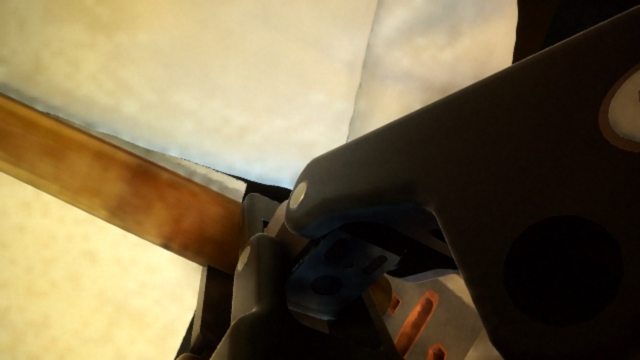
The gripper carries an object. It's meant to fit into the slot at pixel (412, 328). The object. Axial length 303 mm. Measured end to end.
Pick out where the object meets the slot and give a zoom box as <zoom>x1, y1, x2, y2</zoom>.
<zoom>150, 10, 500, 360</zoom>
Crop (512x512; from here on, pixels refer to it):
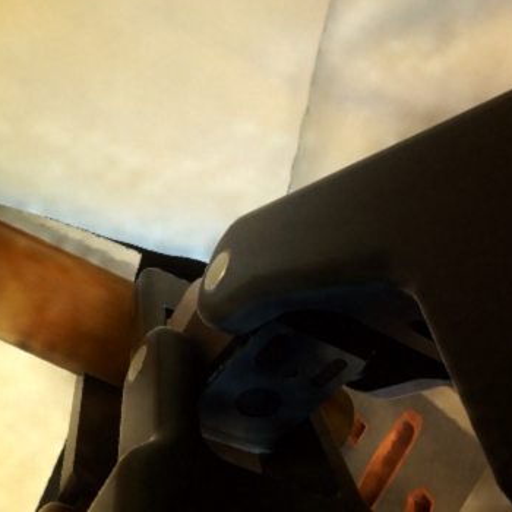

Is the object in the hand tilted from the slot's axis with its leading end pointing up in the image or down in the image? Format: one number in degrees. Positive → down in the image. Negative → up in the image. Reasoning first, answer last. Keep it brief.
Leading end at x=339, y=436
50 mm back along its center line: x=157, y=352
If it were straight, that would be at x=157, y=354
The difference has a component of 2.3 px up in the image
At about 4.72 px/mm, that's 2.3 / 4.72 = 0.5 mm
Its back end leans asin(0.5 / 50) = 1° that way, so its leading end points down in the image
=> 1

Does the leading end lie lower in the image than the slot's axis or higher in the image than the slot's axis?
higher

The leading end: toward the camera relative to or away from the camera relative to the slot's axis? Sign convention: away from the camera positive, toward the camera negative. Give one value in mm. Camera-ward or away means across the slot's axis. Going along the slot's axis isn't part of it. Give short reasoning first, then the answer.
Leading end at x=339, y=436, slot at x=383, y=465
Gap along the axis ≈ 9.3 mm
Pushed straight in, it lands at x=369, y=449
Its miss has a component of 18.3 px away from the camera
Scale that way ≈ 2.65 px/mm
Offset = 18.3 / 2.65 = 6.9 mm
=> 6.9

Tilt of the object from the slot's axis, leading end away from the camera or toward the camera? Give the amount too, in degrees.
0°

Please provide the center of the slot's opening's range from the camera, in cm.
13.7 cm

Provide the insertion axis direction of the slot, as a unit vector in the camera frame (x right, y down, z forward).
[0.85, 0.45, 0.28]

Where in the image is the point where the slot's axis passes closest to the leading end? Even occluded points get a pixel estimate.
x=352, y=451
